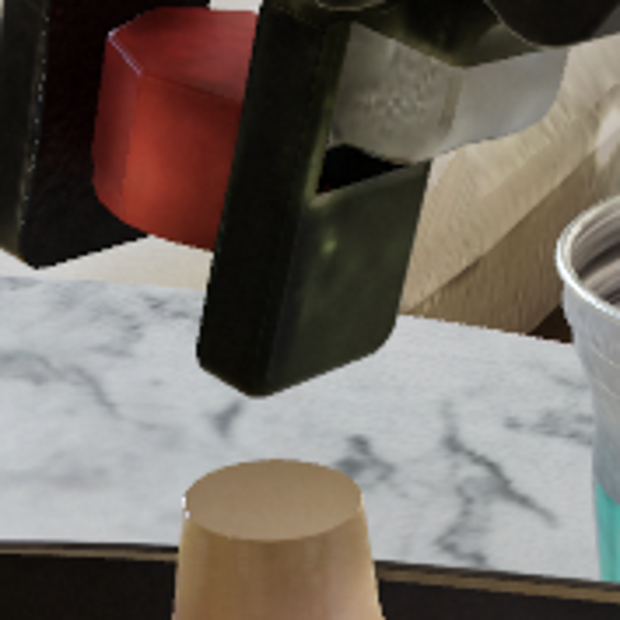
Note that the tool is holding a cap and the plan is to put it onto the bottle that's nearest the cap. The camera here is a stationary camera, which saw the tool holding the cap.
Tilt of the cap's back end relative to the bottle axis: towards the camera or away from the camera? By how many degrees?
4° towards
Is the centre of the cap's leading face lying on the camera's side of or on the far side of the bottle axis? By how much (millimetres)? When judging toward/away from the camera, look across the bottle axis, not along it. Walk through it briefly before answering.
Bottom at [221, 198], bottle at [273, 498]
Gap along the axis ≈ 30.5 mm
Pushed straight on, it lands at [232, 484]
Its miss has a component of 14.7 px away from the camera
Scale that way ≈ 4.53 px/mm
Offset = 14.7 / 4.53 = 3.2 mm
Final answer: 3.2 mm to the far side
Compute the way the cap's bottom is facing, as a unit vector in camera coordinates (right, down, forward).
[-0.19, 0.83, 0.52]
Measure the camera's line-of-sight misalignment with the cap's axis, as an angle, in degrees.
66
